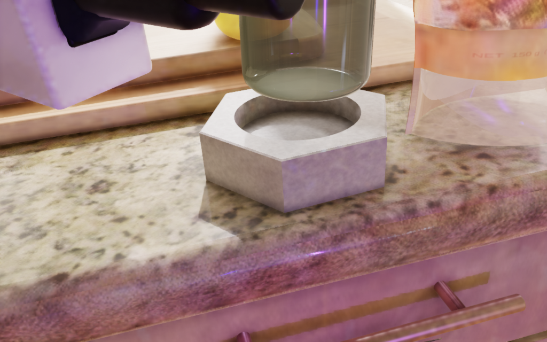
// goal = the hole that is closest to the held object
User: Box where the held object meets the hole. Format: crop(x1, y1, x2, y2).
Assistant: crop(170, 0, 440, 270)
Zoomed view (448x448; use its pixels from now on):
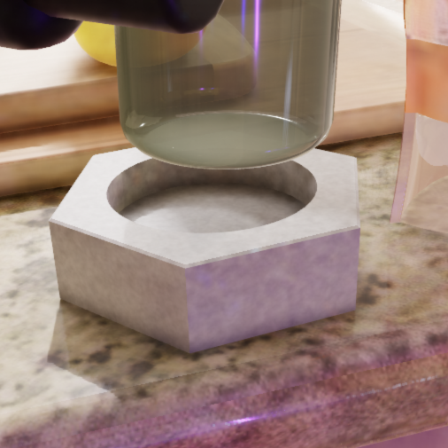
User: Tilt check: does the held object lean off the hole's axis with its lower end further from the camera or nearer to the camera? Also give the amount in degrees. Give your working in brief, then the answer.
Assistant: If it were straight, the held object would be seen about 70° from end-on
It's seen about 71° from end-on
Its top leans 71 - 70 = 1° further from the camera, so its lower end points nearer to the camera
=> 1° nearer
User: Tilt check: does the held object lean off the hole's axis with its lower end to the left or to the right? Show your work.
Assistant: Lower end at x=225, y=138
30 mm back along its center line: x=226, y=46
If it were straight, that would be at x=223, y=46
The difference has a component of 3.0 px to the right
At about 3.23 px/mm, that's 3.0 / 3.23 = 0.9 mm
Its top leans asin(0.9 / 30) = 2° that way, so its lower end points to the left
=> Left
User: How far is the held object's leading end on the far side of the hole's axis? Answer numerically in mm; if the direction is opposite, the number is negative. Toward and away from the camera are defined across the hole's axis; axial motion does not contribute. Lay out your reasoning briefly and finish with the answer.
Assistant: Lower end at x=225, y=138, hole at x=210, y=186
Gap along the axis ≈ 16.9 mm
Pushed straight in, it lands at x=226, y=186
Its miss has a component of 1.1 px nearer to the camera
Scale that way ≈ 1.18 px/mm
Offset = 1.1 / 1.18 = 0.9 mm
=> -0.9
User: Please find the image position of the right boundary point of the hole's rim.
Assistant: x=316, y=181
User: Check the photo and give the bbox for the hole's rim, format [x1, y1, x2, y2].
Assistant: [106, 148, 316, 232]
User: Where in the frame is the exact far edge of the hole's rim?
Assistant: x=210, y=148
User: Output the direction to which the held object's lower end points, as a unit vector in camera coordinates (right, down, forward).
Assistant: [0.03, 0.87, 0.48]
